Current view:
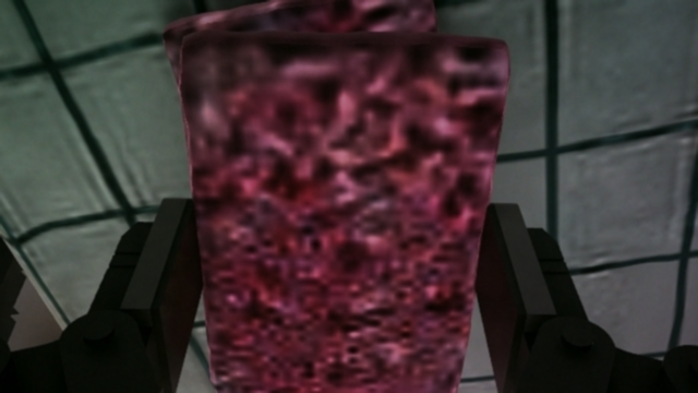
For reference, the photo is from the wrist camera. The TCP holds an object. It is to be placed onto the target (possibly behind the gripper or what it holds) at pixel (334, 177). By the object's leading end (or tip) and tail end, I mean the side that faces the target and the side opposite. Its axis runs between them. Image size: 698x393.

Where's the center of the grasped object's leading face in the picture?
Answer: x=339, y=235

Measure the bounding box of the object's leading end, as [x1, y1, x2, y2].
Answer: [176, 23, 511, 387]

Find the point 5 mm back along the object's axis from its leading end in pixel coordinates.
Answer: x=339, y=249

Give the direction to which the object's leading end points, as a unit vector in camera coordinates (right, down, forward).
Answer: [0.00, -0.55, 0.84]

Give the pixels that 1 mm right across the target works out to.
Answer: 4.0

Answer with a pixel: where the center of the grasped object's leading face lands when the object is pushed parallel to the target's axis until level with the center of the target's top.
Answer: x=339, y=157

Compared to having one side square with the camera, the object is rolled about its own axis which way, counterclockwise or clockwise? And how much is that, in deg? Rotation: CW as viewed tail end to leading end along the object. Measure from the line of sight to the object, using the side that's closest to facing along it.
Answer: 0 degrees

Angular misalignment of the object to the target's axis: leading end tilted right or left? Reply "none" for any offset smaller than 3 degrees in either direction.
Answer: none

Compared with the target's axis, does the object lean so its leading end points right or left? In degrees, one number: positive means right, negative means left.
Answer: 1

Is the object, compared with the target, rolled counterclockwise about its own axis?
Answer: No

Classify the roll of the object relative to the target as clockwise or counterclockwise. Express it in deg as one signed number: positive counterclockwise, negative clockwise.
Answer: -12

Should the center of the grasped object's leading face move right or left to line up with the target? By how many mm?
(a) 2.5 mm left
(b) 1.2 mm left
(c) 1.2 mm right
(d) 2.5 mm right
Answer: b

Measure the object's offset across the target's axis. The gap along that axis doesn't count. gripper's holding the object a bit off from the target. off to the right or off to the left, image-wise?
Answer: to the right

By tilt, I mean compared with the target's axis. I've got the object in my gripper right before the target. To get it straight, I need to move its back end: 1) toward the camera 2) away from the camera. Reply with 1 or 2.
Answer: 2

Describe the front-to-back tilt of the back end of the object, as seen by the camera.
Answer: Leaning toward the camera

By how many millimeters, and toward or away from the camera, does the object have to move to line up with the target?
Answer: 6.2 mm away from the camera.

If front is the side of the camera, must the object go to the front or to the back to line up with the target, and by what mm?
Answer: To the back, 6.2 mm.
